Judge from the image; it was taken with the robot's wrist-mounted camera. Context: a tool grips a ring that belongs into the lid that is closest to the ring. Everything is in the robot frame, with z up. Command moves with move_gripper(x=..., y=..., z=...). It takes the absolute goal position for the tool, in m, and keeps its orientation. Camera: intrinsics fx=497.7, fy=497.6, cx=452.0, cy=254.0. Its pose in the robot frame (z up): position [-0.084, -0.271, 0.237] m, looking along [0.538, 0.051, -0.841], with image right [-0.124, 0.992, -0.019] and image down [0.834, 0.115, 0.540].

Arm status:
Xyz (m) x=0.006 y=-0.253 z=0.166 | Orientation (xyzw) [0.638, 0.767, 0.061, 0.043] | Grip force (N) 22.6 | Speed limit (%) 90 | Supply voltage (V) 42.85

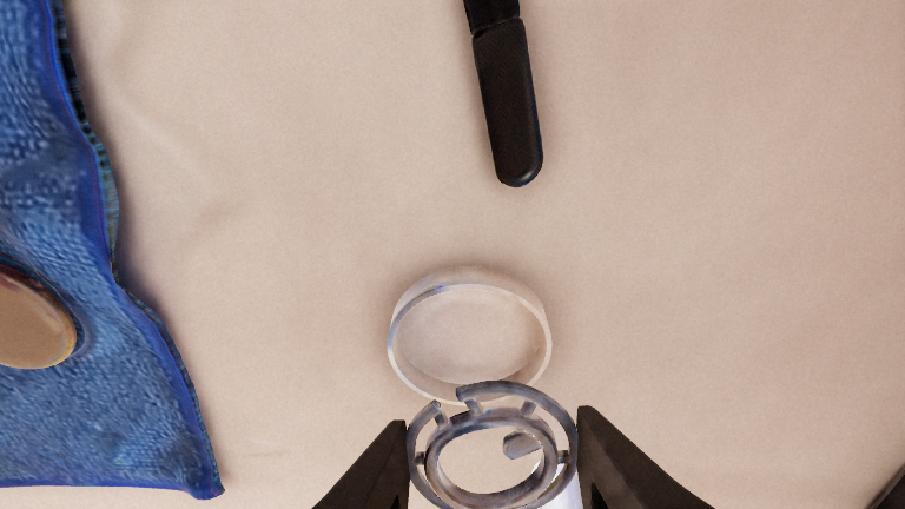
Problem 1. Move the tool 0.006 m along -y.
move_gripper(x=0.006, y=-0.259, z=0.166)
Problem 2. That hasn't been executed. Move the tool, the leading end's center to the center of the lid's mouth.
move_gripper(x=0.012, y=-0.256, z=0.129)
